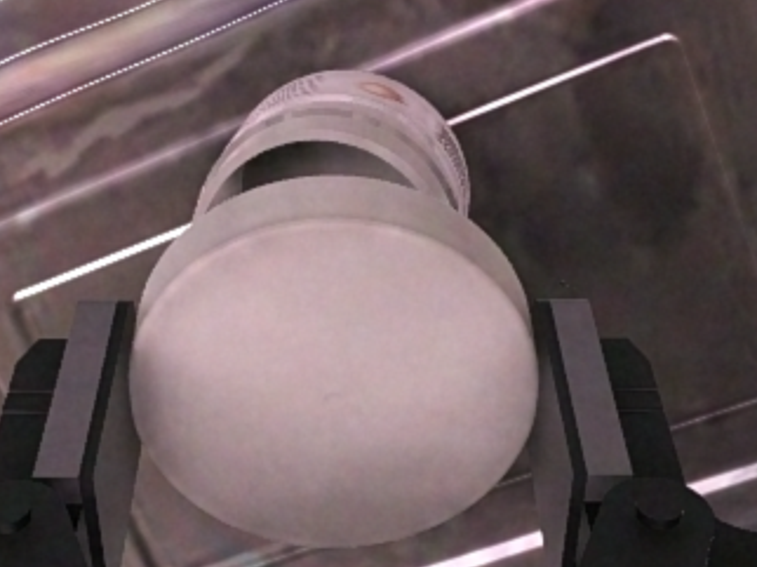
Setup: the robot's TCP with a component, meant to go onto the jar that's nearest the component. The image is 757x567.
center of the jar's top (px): (319, 261)
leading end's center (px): (334, 348)
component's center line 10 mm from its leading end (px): (334, 393)
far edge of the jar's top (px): (279, 377)
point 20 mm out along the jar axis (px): (303, 302)
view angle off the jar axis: 20°
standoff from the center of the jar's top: 52.6 mm
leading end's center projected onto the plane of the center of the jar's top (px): (371, 229)
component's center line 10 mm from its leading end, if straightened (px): (325, 377)
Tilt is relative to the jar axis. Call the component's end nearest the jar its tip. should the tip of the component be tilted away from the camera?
yes
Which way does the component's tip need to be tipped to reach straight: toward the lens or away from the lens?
Away from the lens, by 11°.
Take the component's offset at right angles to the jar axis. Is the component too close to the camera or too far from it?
Too close
